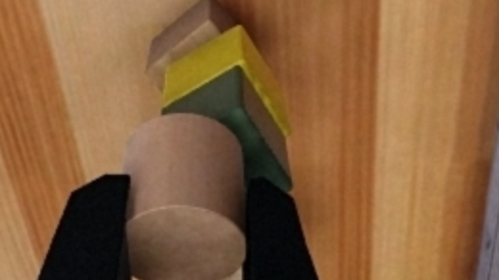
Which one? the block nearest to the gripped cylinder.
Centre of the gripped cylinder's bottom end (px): (183, 158)
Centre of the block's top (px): (224, 175)
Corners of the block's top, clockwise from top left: (149, 157), (241, 107), (296, 191), (209, 234)
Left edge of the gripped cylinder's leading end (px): (124, 157)
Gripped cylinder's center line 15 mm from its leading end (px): (182, 204)
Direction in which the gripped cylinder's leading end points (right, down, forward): [-0.02, -0.74, 0.67]
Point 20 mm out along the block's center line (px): (225, 221)
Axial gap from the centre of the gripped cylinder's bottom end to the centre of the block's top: 4.7 mm
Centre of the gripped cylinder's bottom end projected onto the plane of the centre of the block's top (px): (184, 148)
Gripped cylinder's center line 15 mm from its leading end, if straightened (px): (180, 192)
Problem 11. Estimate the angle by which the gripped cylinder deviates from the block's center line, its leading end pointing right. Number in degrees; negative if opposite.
-1
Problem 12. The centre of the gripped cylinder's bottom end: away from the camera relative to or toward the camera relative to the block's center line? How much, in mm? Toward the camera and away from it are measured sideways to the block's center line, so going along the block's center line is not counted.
7.4 mm toward
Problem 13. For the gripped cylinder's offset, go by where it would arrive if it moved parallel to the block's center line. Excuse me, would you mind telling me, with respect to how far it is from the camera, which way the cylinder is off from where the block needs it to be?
Too near the camera
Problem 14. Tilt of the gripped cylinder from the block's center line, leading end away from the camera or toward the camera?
Toward
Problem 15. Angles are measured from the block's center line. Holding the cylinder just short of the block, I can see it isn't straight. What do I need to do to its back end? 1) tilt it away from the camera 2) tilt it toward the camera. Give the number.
2
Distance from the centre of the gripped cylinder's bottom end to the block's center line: 12.7 mm
